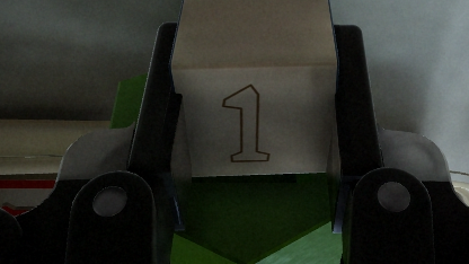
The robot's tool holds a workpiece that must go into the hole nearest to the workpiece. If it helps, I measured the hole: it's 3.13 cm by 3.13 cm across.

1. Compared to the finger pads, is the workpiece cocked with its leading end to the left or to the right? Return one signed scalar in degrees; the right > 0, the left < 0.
2
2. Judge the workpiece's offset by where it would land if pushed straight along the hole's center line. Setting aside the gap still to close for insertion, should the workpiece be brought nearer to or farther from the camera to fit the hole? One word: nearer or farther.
farther
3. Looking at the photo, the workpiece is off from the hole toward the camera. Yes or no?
Yes
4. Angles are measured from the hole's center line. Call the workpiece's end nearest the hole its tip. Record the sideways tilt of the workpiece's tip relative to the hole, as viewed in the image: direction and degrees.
Right, 7°
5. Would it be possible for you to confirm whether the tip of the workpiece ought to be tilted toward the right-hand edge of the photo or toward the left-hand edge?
It ought to be tilted toward the left-hand edge.
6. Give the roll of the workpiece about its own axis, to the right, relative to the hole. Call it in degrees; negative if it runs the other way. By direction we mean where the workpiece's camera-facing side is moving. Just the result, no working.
-3
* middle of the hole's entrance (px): [241, 132]
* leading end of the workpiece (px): [261, 124]
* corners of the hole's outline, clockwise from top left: [180, 88], [298, 91], [312, 182], [172, 182]
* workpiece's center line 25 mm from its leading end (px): [256, 35]
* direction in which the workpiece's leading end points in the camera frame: [0.00, 0.78, 0.63]
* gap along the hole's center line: 10 mm
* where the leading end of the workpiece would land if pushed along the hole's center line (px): [258, 153]
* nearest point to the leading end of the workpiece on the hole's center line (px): [244, 103]
